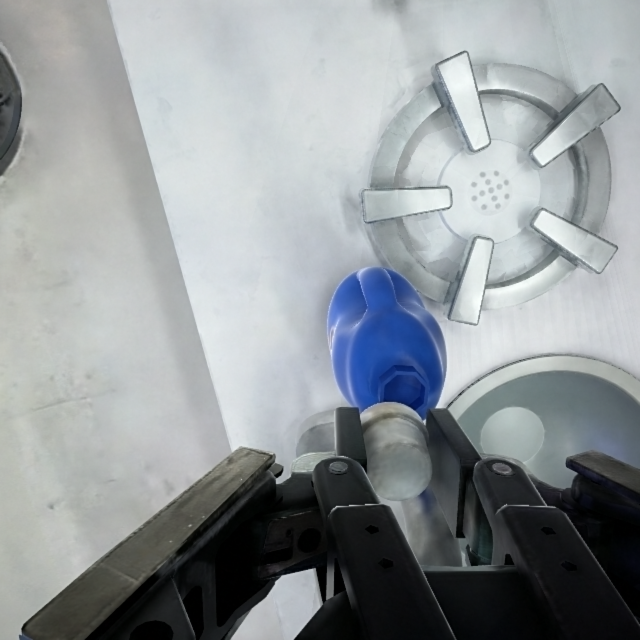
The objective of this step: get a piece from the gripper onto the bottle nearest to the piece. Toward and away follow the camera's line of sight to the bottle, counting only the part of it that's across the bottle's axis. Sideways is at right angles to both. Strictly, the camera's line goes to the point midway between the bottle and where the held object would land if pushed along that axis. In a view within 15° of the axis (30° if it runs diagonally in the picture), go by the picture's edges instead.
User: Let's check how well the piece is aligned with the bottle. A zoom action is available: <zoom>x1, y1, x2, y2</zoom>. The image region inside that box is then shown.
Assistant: <zoom>290, 340, 470, 520</zoom>
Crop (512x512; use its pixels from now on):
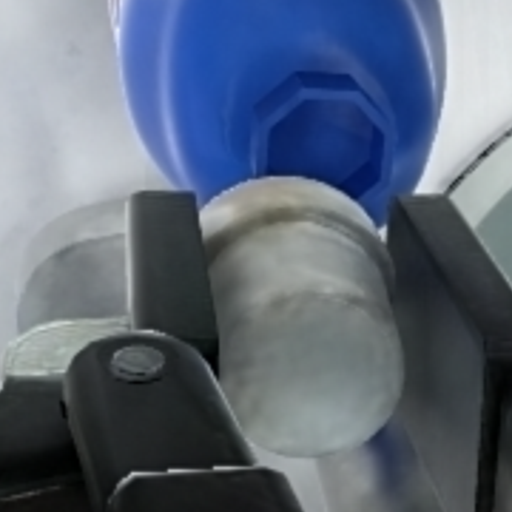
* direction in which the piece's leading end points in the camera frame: [-0.01, -0.22, 0.98]
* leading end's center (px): [278, 274]
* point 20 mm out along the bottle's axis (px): [351, 213]
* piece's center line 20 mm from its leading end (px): [305, 359]
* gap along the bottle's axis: 3.1 cm
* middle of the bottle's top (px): [325, 155]
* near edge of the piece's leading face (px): [242, 180]
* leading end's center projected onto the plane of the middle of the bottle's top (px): [248, 175]
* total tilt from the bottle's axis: 0 degrees
